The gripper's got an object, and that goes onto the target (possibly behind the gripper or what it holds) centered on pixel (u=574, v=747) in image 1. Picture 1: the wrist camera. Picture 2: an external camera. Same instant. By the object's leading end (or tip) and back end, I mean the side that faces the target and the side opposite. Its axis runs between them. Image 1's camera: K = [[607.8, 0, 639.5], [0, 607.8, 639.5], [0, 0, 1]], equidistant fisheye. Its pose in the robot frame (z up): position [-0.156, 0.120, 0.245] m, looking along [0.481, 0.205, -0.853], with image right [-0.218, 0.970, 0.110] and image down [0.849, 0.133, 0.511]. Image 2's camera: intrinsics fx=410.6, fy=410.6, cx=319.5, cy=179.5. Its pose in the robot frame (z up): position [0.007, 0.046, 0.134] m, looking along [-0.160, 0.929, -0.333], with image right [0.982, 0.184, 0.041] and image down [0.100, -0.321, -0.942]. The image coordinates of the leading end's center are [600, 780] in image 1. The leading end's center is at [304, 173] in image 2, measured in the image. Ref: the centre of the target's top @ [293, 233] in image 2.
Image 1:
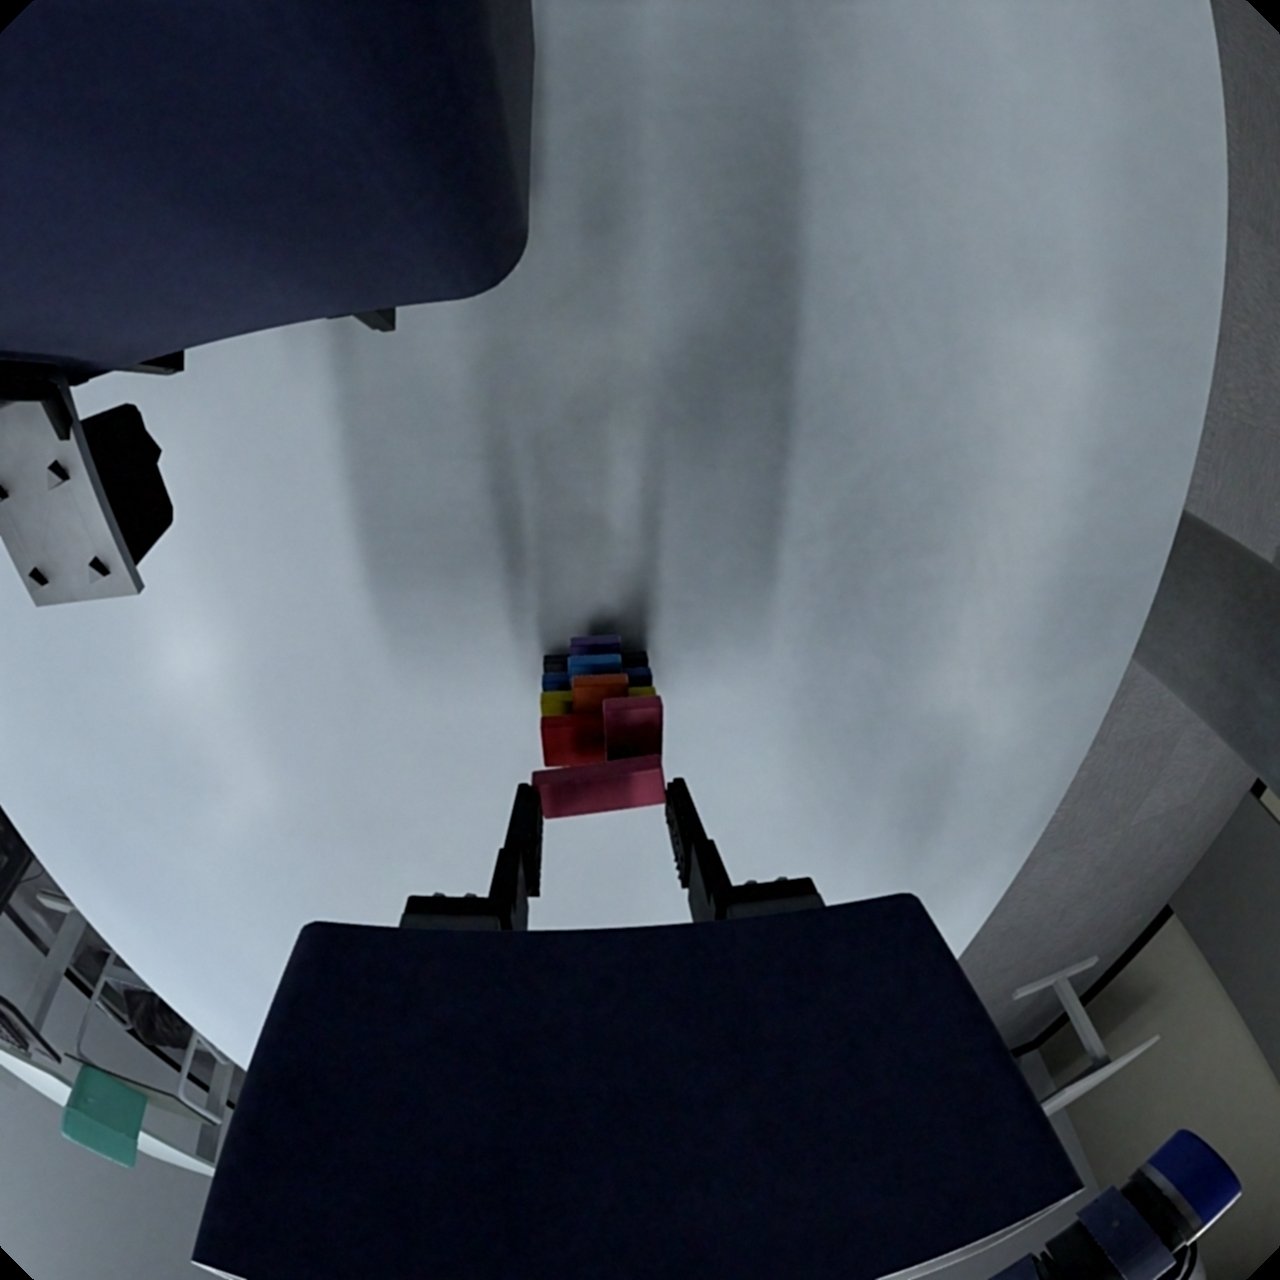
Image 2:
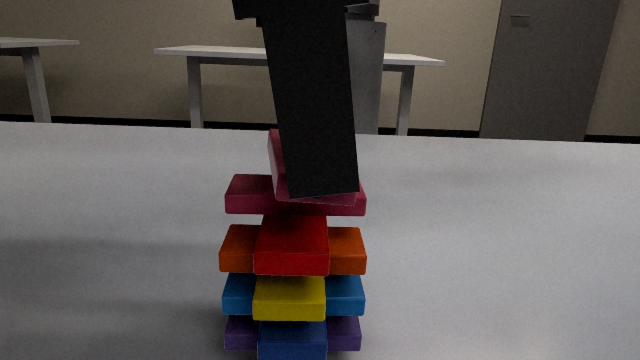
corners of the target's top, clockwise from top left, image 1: [539, 726], [606, 723], [606, 766], [543, 769]
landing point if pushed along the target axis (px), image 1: [597, 751]
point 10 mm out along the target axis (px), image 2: [294, 200]
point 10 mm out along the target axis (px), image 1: [574, 766]
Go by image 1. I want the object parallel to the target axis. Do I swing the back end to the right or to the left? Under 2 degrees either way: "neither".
neither
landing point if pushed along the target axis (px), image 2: [302, 221]
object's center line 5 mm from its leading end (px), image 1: [600, 791]
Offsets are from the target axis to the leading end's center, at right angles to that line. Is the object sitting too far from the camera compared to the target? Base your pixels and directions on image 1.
Yes
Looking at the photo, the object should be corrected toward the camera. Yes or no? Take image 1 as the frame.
Yes
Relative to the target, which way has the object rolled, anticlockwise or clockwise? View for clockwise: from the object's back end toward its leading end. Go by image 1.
anticlockwise
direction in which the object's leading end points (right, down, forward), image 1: [-0.09, -0.60, 0.79]
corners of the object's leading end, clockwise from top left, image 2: [266, 147], [324, 153], [355, 207], [274, 201]
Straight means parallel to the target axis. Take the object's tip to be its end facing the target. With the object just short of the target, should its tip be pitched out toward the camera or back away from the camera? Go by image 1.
Back away from the camera
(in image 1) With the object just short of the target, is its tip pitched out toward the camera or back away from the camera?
Out toward the camera
